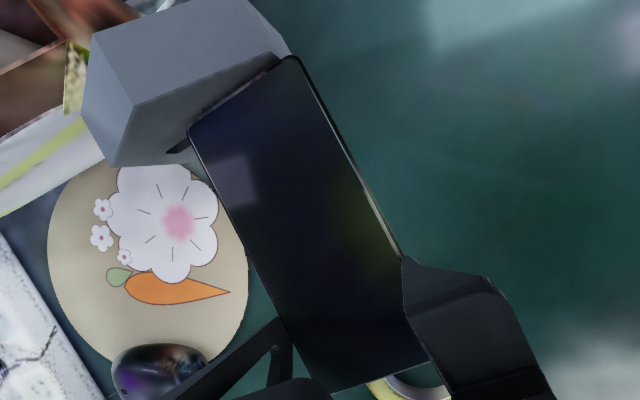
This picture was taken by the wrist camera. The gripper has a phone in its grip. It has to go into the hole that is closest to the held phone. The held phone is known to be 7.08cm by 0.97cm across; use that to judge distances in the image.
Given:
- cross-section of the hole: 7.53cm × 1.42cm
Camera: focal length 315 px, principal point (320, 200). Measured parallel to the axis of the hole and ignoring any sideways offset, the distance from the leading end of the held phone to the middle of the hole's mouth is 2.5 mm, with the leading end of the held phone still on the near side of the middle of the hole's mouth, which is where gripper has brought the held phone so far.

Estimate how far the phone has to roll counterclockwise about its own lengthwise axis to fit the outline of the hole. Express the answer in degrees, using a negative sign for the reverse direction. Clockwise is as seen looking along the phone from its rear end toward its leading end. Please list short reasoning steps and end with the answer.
Across its leading end, its midline runs from (189, 126) to (293, 54)
Matched to the hole, that would run from (189, 126) to (293, 54)
So it's rolled about 0°
=> 0

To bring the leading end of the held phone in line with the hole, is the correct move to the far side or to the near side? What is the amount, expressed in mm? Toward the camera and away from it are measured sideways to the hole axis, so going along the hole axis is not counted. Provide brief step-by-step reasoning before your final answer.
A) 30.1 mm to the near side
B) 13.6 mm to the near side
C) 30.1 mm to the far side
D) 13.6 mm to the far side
Leading end at (238, 92), hole at (217, 121)
Gap along the axis ≈ 2.5 mm
Pushed straight in, it lands at (236, 88)
Its miss has a component of 21.1 px to the near side
Scale that way ≈ 0.7 px/mm
Offset = 21.1 / 0.7 = 30.1 mm
=> C

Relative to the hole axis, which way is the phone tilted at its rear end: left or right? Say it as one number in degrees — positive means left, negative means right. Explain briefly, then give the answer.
Leading end at (238, 92)
50 mm back along its center line: (284, 180)
If it were straight, that would be at (287, 179)
The difference has a component of 3.5 px left
At about 2.0 px/mm, that's 3.5 / 2.0 = 1.8 mm
Its rear end leans asin(1.8 / 50) = 2° that way, so its leading end points right
=> +2

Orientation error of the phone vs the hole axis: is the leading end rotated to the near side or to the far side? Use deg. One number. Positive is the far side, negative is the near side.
+2

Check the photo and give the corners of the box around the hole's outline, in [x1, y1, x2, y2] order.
[163, 82, 272, 153]

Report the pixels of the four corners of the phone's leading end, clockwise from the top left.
(183, 125), (290, 50), (296, 57), (194, 127)

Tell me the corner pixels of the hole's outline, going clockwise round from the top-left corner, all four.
(163, 153), (263, 82), (272, 87), (178, 153)

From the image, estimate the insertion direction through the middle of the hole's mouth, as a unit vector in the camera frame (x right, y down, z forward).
[-0.49, -0.87, -0.02]

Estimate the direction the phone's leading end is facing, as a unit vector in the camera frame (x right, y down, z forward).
[-0.46, -0.89, 0.02]
